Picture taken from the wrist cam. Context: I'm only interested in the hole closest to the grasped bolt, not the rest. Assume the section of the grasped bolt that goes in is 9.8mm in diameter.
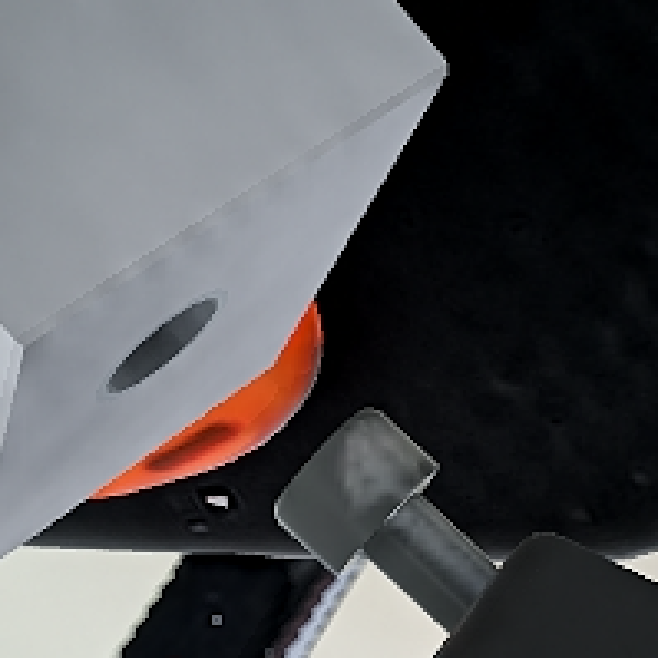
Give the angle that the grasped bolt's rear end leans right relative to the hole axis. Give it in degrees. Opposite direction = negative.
+7

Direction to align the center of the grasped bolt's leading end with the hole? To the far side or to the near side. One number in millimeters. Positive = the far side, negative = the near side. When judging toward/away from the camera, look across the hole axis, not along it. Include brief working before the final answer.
Leading end at [320, 458], hole at [162, 346]
Gap along the axis ≈ 14.5 mm
Pushed straight in, it lands at [175, 287]
Its miss has a component of 37.2 px to the near side
Scale that way ≈ 3.52 px/mm
Offset = 37.2 / 3.52 = 10.6 mm
Answer: +10.6
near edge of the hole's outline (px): [150, 333]
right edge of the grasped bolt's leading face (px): [371, 403]
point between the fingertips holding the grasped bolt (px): [584, 645]
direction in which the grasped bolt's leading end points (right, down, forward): [-0.73, -0.68, 0.01]
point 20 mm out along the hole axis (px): [342, 559]
